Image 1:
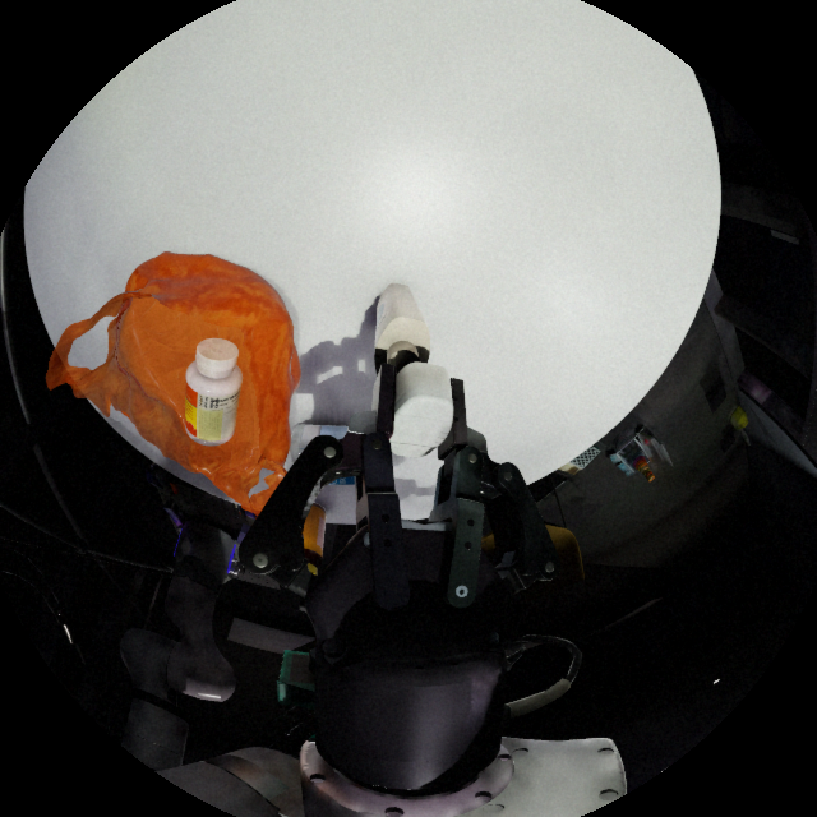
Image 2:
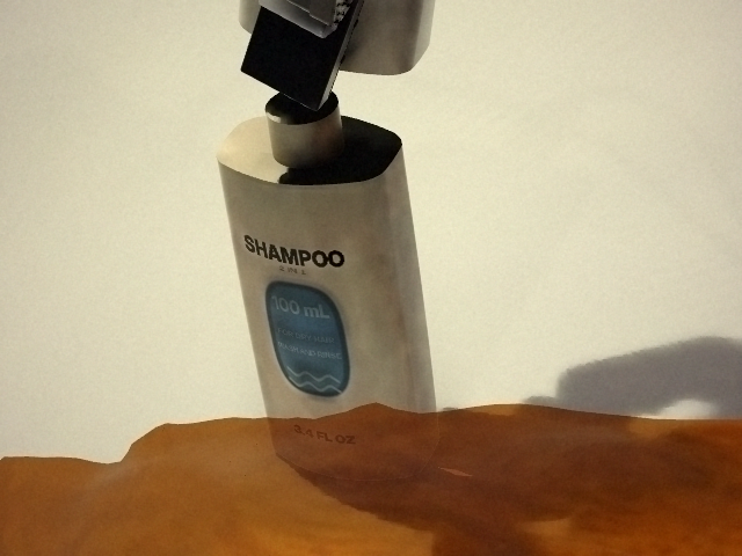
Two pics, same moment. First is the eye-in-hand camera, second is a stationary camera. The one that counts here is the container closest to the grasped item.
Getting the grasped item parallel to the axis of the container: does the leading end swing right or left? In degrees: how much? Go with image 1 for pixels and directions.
Left, 5°
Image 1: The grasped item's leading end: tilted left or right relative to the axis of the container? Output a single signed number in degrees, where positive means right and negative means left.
5
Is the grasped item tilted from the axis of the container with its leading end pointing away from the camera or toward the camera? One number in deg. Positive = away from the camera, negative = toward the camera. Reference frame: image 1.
-12
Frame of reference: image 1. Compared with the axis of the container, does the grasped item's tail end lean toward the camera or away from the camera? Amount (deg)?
Away, 12°
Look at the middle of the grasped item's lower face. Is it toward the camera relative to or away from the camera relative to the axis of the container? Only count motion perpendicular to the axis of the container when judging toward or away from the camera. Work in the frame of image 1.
Away
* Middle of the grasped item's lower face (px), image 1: (416, 396)
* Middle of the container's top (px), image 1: (403, 364)
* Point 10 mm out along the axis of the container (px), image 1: (405, 373)
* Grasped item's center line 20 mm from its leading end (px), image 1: (418, 427)
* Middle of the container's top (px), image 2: (301, 104)
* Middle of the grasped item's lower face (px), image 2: (333, 29)
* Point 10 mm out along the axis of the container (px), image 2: (295, 69)
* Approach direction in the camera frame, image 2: [0.12, 0.80, 0.58]
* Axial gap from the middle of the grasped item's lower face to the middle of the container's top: 18 mm
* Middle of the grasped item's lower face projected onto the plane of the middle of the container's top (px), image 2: (343, 91)
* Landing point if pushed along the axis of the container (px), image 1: (413, 379)
